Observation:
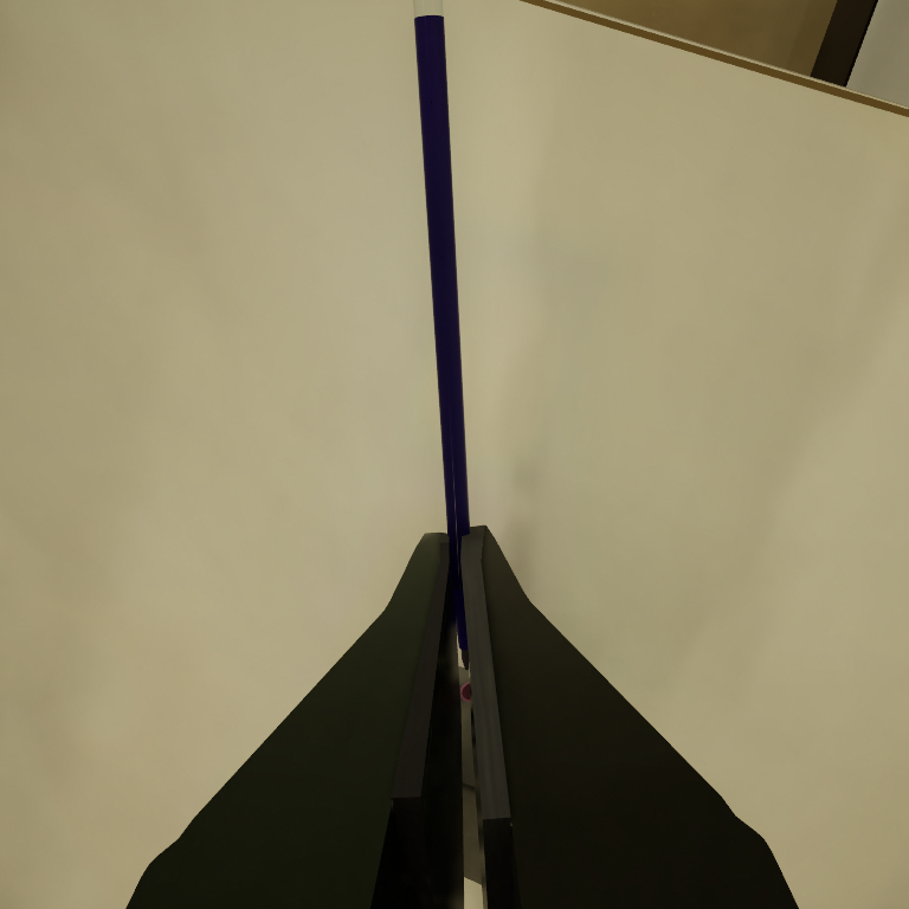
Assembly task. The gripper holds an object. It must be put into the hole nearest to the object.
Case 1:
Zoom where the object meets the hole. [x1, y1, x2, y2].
[340, 560, 560, 780]
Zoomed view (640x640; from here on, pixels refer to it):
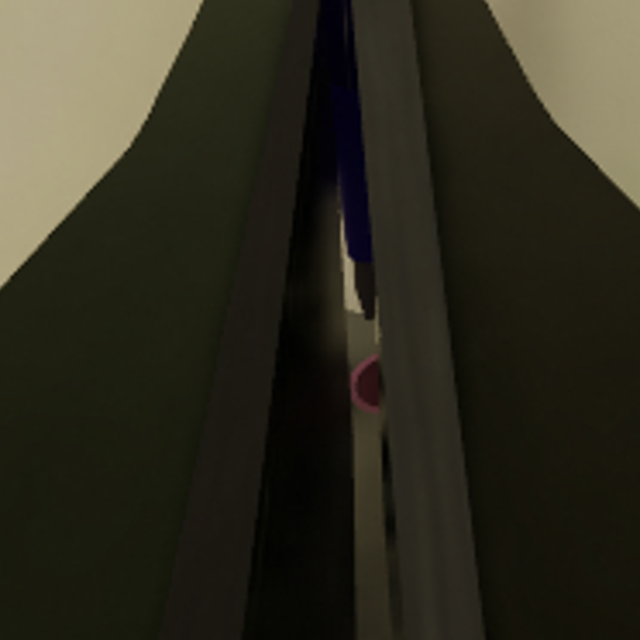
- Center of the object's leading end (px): (369, 317)
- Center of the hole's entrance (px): (390, 381)
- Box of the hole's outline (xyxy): [355, 355, 425, 408]
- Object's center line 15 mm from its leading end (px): (358, 129)
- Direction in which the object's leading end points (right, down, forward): [0.05, 0.92, 0.38]
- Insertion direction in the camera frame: [0.19, 0.89, 0.41]
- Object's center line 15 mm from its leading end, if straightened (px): (325, 139)
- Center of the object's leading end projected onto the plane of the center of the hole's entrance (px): (392, 410)
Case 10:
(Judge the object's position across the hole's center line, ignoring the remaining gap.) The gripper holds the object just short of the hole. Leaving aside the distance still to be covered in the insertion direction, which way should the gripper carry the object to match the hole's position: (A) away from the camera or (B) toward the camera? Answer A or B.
A
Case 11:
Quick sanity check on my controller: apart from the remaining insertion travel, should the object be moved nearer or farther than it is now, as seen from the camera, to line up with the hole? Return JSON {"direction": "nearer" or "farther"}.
{"direction": "farther"}
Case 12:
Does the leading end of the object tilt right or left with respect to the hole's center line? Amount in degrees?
8 deg left
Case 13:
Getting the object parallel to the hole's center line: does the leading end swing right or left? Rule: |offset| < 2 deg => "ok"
Right
